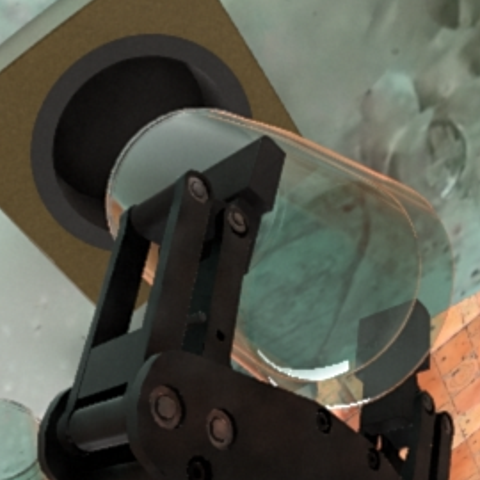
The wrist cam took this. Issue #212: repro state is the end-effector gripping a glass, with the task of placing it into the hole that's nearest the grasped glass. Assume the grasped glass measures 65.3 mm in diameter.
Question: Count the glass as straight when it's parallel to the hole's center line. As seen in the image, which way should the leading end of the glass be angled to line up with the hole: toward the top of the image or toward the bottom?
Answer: top
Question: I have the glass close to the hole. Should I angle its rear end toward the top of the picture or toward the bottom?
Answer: Bottom
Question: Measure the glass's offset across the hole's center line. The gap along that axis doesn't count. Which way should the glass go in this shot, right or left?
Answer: It should go left.
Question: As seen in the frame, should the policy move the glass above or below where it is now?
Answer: Above
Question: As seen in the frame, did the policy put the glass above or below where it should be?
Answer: Below
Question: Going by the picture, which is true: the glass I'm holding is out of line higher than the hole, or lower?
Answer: lower
